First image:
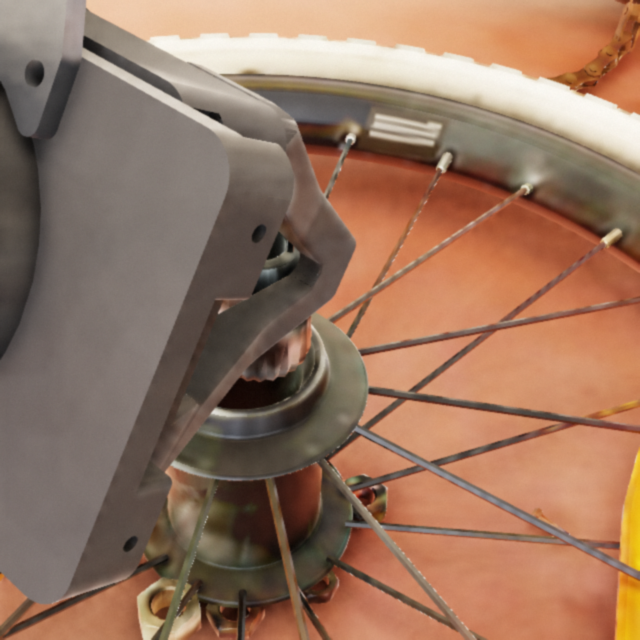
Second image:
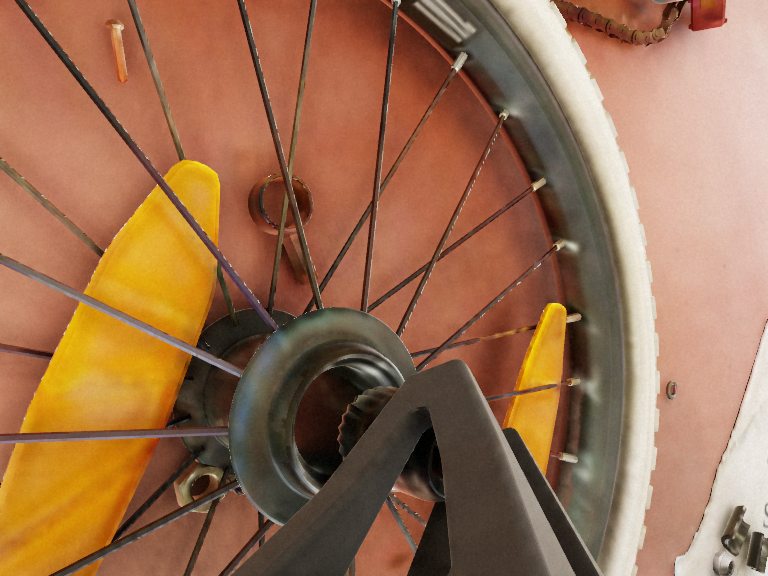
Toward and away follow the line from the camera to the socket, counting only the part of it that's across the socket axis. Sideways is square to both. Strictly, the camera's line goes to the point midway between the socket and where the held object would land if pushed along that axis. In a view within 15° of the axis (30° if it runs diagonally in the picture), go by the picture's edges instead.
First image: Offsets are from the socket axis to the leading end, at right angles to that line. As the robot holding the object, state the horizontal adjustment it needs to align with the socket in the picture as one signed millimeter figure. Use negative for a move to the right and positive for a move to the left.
+4 mm
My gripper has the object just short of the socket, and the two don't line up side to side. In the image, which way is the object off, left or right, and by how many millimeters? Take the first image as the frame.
Right, 4 mm
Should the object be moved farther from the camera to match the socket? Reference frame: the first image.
Yes
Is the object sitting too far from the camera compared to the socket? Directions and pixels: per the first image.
No
